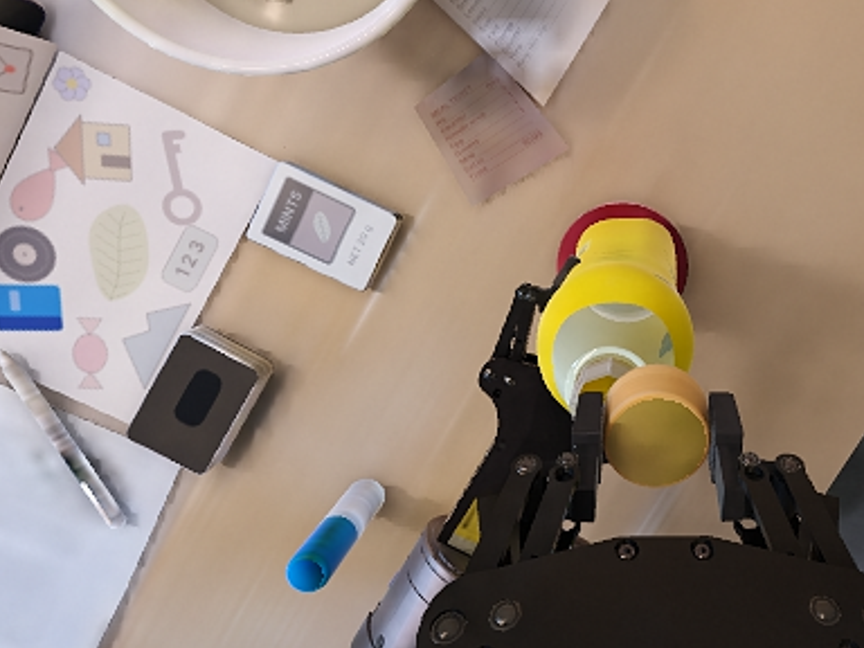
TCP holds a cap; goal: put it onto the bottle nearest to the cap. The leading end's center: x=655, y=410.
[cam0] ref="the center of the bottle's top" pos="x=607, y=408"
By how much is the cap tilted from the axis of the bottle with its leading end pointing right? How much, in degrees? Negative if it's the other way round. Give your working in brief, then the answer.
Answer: Leading end at x=655, y=410
10 mm back along its center line: x=656, y=429
If it were straight, that would be at x=656, y=426
The difference has a component of 0.5 px right
At about 3.45 px/mm, that's 0.5 / 3.45 = 0.1 mm
Its rear end leans asin(0.1 / 10) = 1° that way, so its leading end points left
=> -1
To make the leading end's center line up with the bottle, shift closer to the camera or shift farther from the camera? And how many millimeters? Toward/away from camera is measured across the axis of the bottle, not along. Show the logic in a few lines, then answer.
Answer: Leading end at x=655, y=410, bottle at x=607, y=408
Gap along the axis ≈ 18.5 mm
Pushed straight on, it lands at x=654, y=384
Its miss has a component of 24.7 px closer to the camera
Scale that way ≈ 2.84 px/mm
Offset = 24.7 / 2.84 = 8.7 mm
=> farther, 8.7 mm
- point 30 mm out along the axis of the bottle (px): x=601, y=455
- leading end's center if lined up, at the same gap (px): x=603, y=435
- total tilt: 7°
